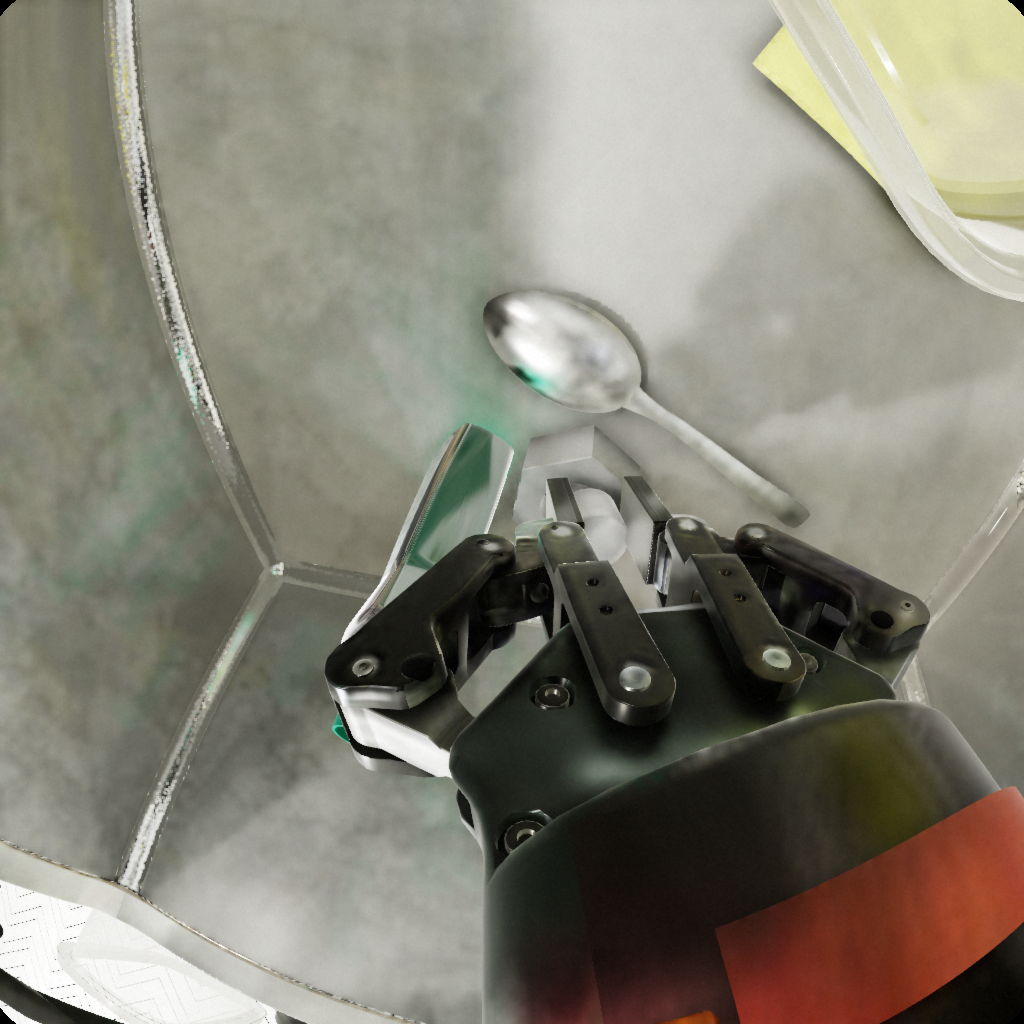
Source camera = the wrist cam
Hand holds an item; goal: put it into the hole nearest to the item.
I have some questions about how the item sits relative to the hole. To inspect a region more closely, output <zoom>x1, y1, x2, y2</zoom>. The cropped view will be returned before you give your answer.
<zoom>510, 420, 670, 580</zoom>
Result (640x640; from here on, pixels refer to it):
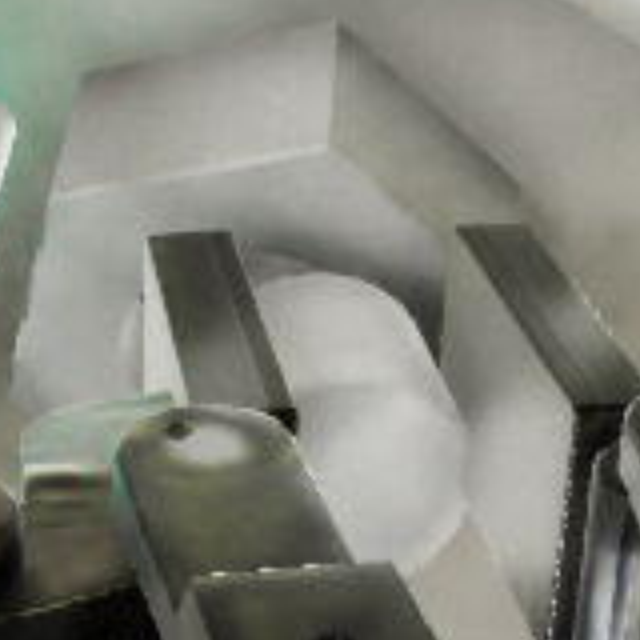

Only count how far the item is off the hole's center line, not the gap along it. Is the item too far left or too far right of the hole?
right

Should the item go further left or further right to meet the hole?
left

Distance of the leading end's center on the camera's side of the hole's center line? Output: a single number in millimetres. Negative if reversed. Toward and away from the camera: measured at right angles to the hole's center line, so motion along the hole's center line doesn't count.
1.6

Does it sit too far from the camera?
No.

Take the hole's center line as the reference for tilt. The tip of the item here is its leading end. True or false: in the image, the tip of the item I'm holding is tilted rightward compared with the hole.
False

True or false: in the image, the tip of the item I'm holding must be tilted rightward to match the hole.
True

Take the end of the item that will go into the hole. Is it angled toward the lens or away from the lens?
Away from the lens

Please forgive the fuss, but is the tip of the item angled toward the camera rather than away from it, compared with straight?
No

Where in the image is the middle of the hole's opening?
(255, 358)

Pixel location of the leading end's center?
(303, 382)

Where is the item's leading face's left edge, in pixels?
(179, 386)

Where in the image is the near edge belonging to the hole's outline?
(266, 254)

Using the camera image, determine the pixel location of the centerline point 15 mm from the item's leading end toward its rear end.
(340, 475)

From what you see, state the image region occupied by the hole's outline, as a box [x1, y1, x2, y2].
[121, 253, 390, 453]

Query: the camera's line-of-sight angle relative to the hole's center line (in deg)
43°

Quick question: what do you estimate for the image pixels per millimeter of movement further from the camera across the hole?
7.8

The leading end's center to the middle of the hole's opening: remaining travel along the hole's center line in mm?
4.4 mm

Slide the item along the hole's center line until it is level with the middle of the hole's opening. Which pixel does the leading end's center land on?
(306, 351)

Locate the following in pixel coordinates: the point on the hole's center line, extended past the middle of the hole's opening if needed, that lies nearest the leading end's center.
(251, 389)
